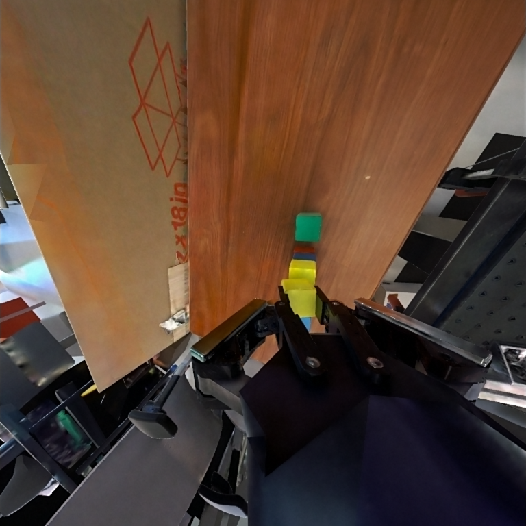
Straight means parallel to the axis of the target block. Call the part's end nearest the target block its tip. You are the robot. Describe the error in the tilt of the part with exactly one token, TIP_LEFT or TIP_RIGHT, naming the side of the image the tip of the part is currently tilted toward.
TIP_LEFT
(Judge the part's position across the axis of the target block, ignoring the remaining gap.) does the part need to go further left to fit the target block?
no
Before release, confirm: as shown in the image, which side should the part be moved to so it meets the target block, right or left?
Right
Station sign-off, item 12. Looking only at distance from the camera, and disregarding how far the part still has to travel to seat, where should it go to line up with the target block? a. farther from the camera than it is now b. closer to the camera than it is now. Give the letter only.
a
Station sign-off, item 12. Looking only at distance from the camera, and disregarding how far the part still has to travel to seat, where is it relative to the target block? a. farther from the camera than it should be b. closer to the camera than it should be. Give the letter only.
b
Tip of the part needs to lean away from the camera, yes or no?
No
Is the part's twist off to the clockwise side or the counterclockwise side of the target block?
counterclockwise
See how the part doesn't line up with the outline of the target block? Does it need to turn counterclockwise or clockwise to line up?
clockwise
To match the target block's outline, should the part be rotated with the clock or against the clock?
with
